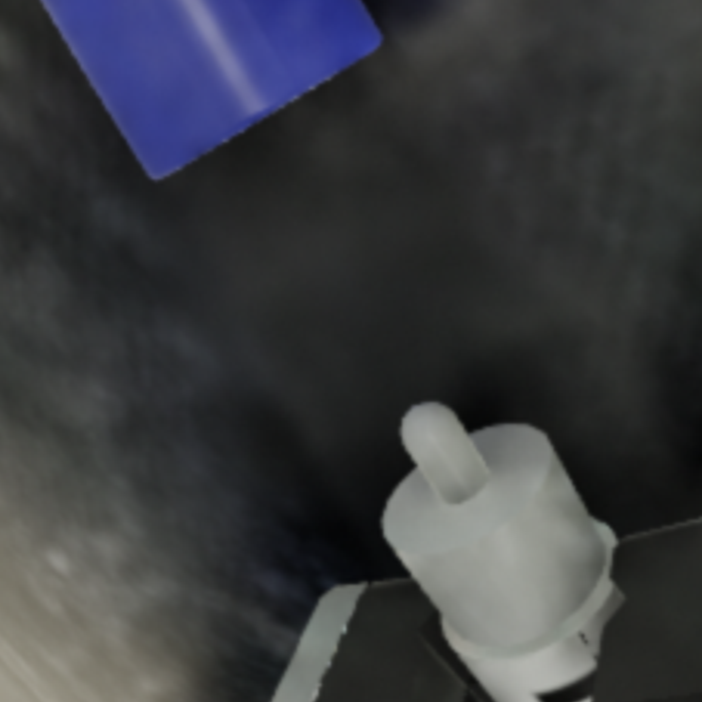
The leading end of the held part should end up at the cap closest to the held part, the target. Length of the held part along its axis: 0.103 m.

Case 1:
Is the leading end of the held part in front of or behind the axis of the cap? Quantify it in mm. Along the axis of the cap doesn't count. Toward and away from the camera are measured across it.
Can't tell exactly from this view: probably between 19.0 mm in front and 8.0 mm behind. I'd look again from closer, or from another side.
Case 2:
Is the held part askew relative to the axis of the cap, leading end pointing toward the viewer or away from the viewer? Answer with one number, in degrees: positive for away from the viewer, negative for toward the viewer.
1.4
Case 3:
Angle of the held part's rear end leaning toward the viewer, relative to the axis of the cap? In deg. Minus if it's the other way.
1.4
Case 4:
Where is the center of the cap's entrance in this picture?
(268, 110)
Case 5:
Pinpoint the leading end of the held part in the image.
(416, 408)
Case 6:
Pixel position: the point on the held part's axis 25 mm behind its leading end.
(559, 631)
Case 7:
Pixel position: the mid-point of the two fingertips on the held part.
(576, 584)
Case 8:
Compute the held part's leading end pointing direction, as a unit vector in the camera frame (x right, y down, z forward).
[-0.50, -0.82, -0.29]
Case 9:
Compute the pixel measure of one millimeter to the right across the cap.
15.0
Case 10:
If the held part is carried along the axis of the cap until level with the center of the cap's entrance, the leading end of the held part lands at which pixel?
(241, 128)
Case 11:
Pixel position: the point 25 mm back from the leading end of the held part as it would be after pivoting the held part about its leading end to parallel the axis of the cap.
(556, 627)
